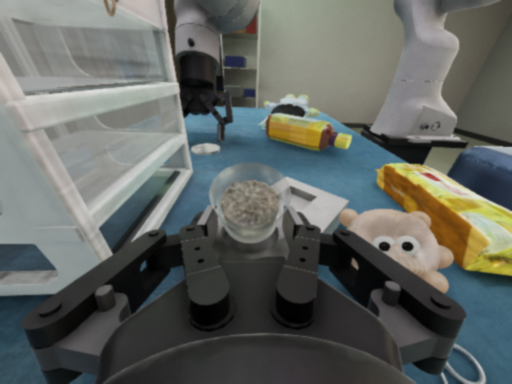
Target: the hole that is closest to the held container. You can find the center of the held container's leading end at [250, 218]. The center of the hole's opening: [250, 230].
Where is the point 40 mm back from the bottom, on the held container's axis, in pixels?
[250, 190]

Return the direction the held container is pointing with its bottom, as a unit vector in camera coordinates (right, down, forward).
[-0.03, 0.63, 0.77]

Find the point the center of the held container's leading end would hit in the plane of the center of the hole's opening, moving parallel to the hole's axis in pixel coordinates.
[250, 226]

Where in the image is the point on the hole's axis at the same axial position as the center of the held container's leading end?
[250, 223]

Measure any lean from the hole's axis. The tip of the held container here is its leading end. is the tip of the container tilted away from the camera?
yes

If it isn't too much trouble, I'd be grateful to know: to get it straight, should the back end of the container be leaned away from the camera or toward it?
Away

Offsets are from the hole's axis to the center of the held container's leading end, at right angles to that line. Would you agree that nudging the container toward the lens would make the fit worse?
No
